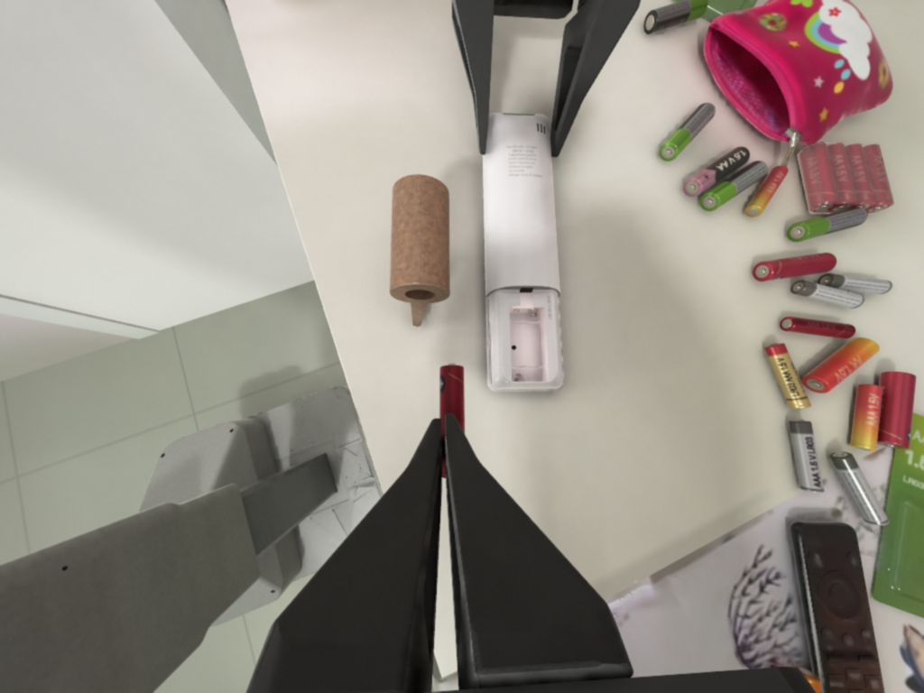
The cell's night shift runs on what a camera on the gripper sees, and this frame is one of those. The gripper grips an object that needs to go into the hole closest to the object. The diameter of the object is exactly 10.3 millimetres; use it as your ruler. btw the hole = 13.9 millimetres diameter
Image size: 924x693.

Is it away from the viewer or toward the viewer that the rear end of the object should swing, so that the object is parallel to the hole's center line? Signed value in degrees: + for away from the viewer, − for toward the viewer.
1
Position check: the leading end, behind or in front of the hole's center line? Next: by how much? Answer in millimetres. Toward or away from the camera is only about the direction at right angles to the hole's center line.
8.4 mm in front
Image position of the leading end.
[451, 363]
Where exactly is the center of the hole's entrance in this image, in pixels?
[420, 294]
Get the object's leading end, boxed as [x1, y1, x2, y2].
[440, 362, 463, 365]
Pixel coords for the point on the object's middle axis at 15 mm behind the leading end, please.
[452, 400]
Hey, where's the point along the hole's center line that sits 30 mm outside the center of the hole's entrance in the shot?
[419, 360]
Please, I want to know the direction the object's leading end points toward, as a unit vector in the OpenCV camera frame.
[-0.01, -0.98, 0.18]
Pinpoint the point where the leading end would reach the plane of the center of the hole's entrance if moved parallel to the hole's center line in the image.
[451, 289]
